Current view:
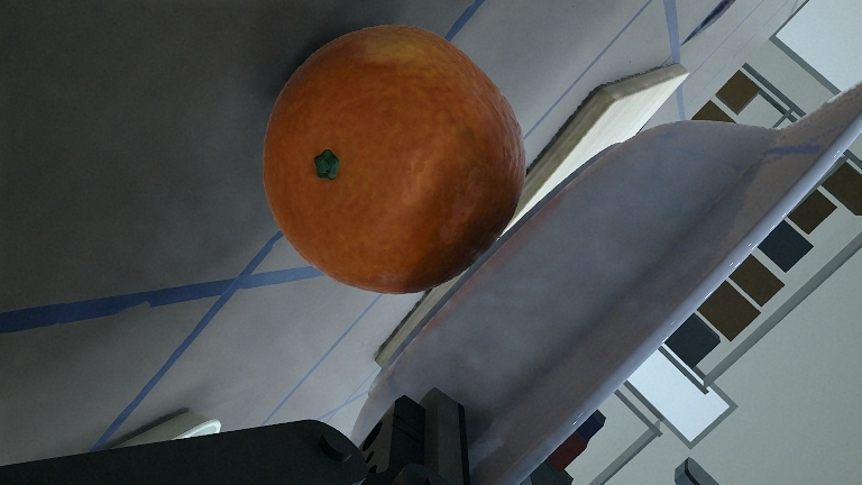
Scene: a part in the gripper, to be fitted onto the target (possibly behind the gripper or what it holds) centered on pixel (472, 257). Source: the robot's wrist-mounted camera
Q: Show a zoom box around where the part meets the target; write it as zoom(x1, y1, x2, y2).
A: zoom(320, 90, 680, 450)
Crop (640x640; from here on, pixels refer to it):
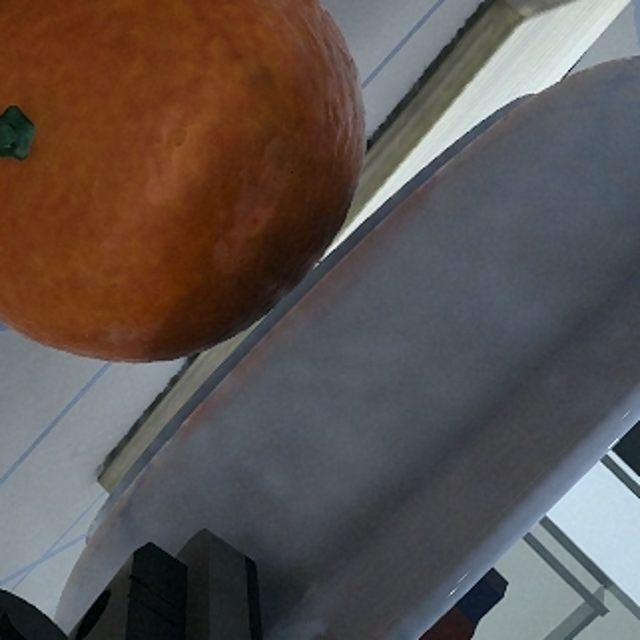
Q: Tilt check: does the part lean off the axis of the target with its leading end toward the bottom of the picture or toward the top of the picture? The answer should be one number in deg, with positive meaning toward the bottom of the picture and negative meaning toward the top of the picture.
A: 0
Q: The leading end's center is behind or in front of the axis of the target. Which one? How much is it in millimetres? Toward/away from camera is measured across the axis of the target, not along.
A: Unclear from this view: somewhere between 6.0 mm in front and 5.0 mm behind. A closer look or another angle would help.
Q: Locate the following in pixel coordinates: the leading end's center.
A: (313, 325)
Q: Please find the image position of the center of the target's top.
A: (270, 297)
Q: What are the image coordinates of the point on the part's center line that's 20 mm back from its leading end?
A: (400, 411)
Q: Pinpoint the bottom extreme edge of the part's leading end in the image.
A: (93, 545)
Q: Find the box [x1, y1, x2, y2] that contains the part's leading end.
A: [83, 91, 537, 547]
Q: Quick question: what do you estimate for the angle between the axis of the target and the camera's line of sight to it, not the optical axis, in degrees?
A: 82
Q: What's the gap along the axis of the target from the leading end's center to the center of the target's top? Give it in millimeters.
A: 8.1 mm
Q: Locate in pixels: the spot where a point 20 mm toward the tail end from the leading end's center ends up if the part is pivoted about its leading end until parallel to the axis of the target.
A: (400, 411)
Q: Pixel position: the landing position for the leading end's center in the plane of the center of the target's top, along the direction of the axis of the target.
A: (279, 290)
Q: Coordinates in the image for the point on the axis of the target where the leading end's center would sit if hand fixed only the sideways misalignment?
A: (305, 332)
